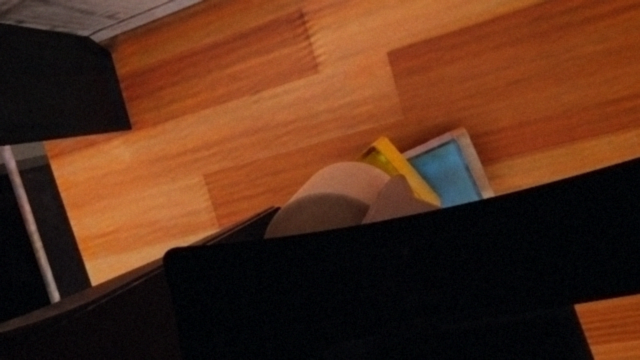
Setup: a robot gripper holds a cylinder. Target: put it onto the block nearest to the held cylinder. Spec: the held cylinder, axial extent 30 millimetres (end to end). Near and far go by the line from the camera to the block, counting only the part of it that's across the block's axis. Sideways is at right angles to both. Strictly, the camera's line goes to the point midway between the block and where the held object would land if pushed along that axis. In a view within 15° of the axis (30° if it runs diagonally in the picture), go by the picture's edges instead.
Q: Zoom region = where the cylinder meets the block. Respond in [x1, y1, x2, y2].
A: [230, 50, 540, 360]
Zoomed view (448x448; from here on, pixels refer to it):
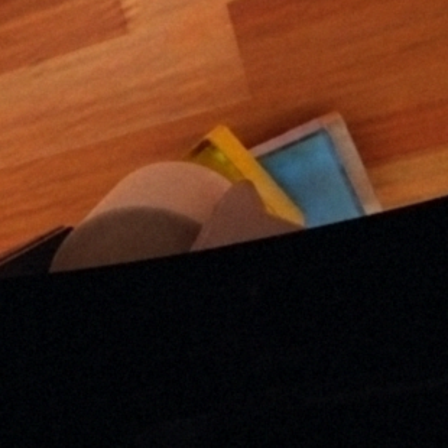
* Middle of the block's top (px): (199, 240)
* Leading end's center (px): (177, 240)
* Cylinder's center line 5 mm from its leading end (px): (172, 249)
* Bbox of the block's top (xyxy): [97, 134, 308, 340]
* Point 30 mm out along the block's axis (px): (172, 288)
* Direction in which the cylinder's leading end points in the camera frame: [0.22, -0.24, 0.95]
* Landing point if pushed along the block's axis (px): (188, 223)
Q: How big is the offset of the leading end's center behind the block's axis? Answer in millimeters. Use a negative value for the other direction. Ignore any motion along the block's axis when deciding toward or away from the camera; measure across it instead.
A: -2
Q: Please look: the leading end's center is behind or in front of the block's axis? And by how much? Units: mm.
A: In front, 2 mm
